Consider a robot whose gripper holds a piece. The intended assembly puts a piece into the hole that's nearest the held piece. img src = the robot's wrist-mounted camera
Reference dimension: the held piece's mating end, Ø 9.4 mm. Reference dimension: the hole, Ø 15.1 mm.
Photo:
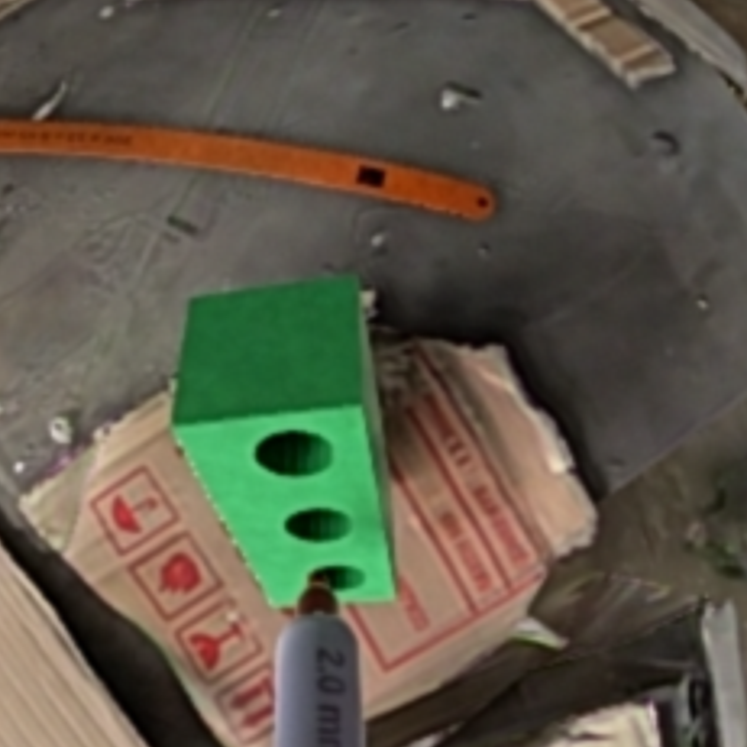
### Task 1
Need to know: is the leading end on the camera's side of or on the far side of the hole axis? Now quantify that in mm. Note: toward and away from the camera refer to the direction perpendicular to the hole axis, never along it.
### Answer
2 mm to the far side
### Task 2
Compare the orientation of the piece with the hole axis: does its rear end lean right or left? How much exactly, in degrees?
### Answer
1° right
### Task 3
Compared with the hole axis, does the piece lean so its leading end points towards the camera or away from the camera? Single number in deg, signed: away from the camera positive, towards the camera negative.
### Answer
17
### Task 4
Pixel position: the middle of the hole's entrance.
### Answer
[319, 526]
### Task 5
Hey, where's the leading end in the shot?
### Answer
[317, 571]
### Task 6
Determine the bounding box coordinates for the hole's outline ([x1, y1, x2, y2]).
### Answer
[284, 508, 354, 542]
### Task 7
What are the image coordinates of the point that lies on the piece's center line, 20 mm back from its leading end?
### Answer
[318, 647]
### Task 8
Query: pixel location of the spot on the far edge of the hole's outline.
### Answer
[319, 542]
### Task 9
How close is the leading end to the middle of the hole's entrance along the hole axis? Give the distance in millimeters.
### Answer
10 mm
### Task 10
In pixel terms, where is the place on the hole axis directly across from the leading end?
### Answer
[319, 567]
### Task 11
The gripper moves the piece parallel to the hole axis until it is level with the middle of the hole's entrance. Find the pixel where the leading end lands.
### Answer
[317, 530]
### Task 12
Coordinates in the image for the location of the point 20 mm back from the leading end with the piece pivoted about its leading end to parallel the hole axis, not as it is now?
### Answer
[317, 660]
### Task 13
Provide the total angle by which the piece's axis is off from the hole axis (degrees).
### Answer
17
